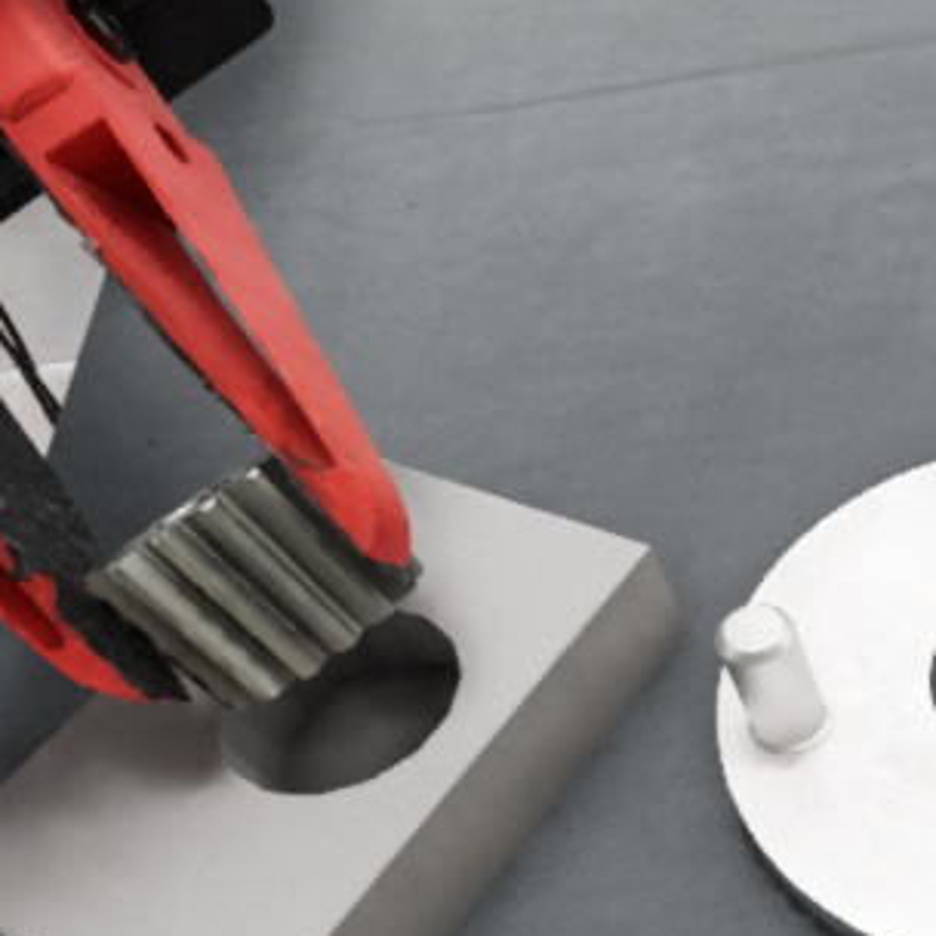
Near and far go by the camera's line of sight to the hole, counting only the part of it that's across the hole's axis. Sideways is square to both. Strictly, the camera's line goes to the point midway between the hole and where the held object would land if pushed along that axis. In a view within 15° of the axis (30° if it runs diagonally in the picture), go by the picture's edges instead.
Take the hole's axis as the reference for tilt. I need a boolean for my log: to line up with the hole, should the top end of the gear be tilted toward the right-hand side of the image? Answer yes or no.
yes

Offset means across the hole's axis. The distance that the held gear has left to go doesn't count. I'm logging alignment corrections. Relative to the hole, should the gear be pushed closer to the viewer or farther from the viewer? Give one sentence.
It should be pushed closer to the viewer.

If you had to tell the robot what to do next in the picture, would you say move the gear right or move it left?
I'd say move it left.

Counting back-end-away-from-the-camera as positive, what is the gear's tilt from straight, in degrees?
27 degrees

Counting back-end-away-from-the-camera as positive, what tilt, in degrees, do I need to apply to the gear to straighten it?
-27 degrees
